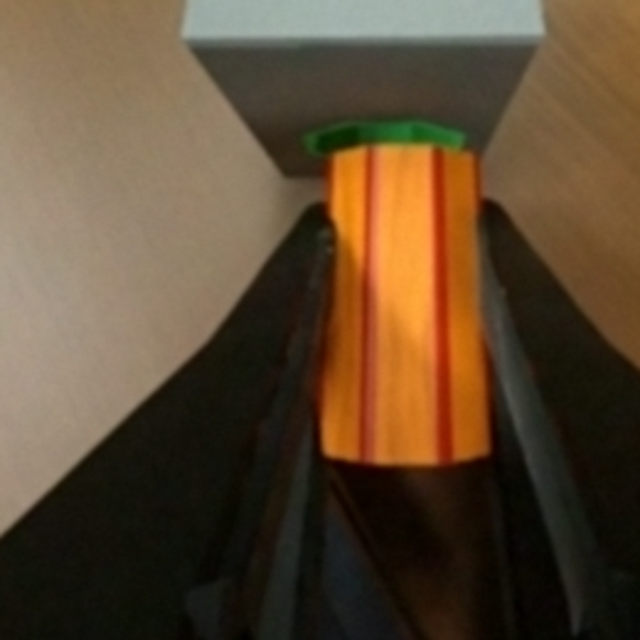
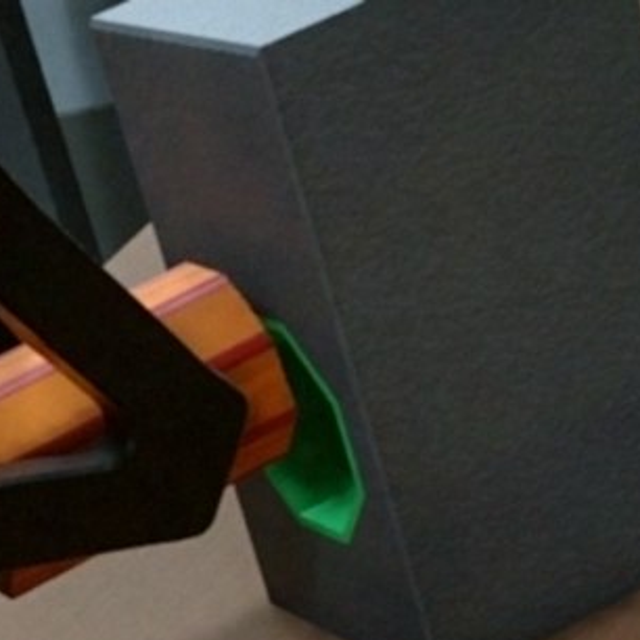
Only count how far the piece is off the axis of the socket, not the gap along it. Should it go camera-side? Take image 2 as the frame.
No.
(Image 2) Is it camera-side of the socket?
Yes.
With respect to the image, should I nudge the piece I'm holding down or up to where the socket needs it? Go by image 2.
down
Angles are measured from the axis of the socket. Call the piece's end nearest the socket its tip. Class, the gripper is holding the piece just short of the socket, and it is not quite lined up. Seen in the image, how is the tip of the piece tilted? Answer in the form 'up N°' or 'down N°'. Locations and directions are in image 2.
up 2°
